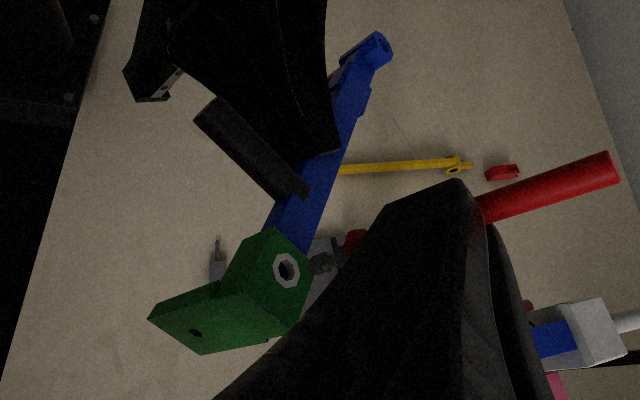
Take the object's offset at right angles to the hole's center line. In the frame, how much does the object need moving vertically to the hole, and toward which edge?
1.5 mm, toward the top edge
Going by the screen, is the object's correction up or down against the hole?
The correction is up on the screen.
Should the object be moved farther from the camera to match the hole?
Yes
